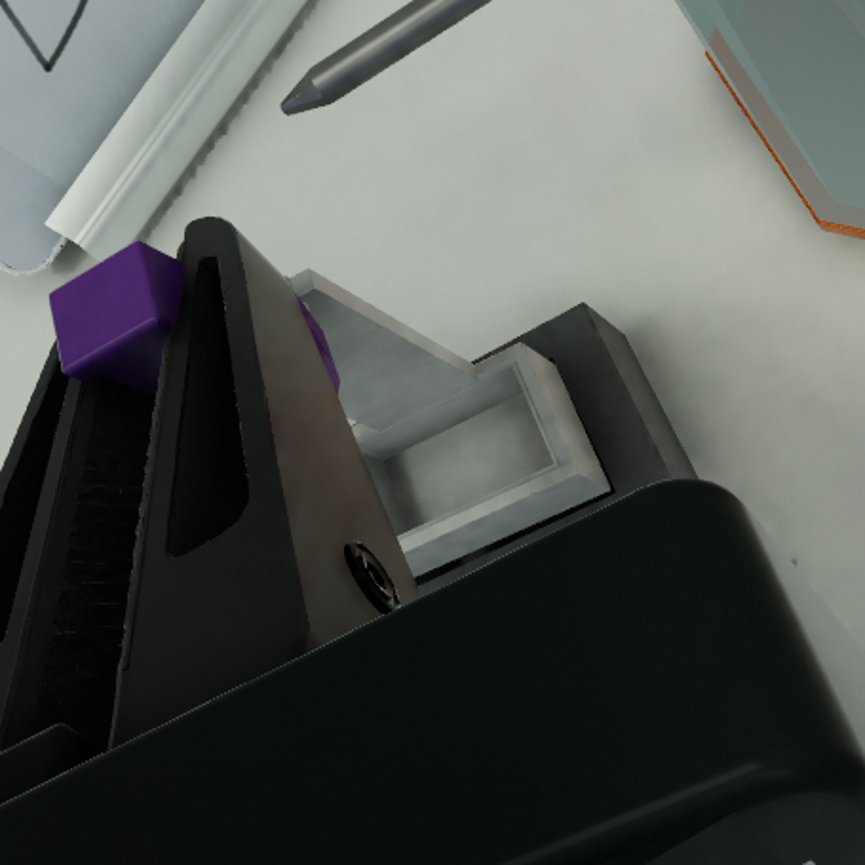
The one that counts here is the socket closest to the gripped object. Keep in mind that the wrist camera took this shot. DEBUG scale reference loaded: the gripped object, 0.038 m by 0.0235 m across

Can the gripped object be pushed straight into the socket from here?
No. Move the gripped object 1.9 mm away from the camera. Then guide it straight in.
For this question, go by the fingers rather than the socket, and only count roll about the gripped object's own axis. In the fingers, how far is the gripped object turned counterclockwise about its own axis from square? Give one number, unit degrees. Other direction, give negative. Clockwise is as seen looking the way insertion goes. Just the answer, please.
-2
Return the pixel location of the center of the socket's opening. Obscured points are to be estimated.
[480, 471]
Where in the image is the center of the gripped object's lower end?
[483, 471]
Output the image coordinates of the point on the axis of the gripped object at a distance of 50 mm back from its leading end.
[345, 411]
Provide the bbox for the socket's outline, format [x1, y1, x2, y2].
[361, 354, 616, 590]
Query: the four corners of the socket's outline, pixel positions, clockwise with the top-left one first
[361, 453], [551, 354], [616, 492], [408, 590]
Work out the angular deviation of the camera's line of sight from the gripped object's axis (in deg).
24°
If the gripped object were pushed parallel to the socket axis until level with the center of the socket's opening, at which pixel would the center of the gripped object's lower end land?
[490, 474]
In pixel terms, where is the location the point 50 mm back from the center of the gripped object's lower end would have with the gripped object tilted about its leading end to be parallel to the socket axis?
[341, 408]
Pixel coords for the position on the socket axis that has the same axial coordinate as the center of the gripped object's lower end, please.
[473, 469]
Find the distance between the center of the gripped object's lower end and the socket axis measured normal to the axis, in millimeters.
1.9 mm
